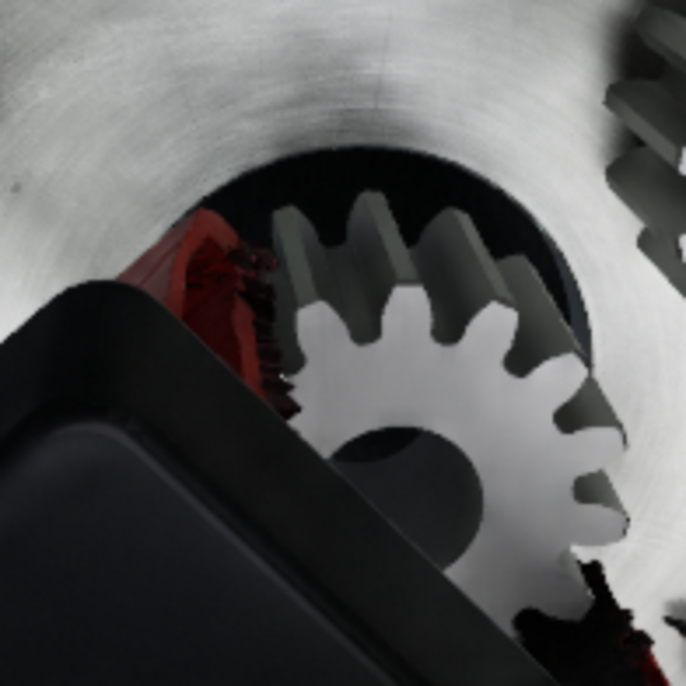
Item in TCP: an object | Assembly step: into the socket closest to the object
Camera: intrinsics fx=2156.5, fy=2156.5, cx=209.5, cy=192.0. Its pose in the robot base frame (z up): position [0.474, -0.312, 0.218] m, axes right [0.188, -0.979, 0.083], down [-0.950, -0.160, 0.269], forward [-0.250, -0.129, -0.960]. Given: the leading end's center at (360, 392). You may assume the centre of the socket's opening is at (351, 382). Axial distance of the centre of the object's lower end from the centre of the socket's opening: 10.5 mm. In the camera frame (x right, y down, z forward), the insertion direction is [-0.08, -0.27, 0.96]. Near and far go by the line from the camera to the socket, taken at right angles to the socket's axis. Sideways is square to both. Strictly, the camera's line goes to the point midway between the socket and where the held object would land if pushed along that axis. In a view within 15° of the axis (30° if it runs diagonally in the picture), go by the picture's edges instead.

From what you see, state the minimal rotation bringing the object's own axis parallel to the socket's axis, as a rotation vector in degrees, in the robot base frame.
[1, 2, 0]
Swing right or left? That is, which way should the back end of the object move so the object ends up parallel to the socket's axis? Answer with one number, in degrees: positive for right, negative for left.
2.2
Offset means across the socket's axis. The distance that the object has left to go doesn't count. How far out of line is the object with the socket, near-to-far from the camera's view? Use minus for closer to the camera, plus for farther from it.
-3 mm
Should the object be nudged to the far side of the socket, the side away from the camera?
Yes
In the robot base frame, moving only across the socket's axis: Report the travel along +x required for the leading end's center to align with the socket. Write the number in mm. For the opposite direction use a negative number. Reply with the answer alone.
-3
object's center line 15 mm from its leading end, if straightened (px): (384, 450)
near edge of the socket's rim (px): (261, 166)
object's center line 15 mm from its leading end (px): (380, 456)
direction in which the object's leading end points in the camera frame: [-0.06, -0.30, 0.95]
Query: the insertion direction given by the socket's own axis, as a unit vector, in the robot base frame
[0.00, 0.00, -1.00]
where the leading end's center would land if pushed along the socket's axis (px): (345, 356)
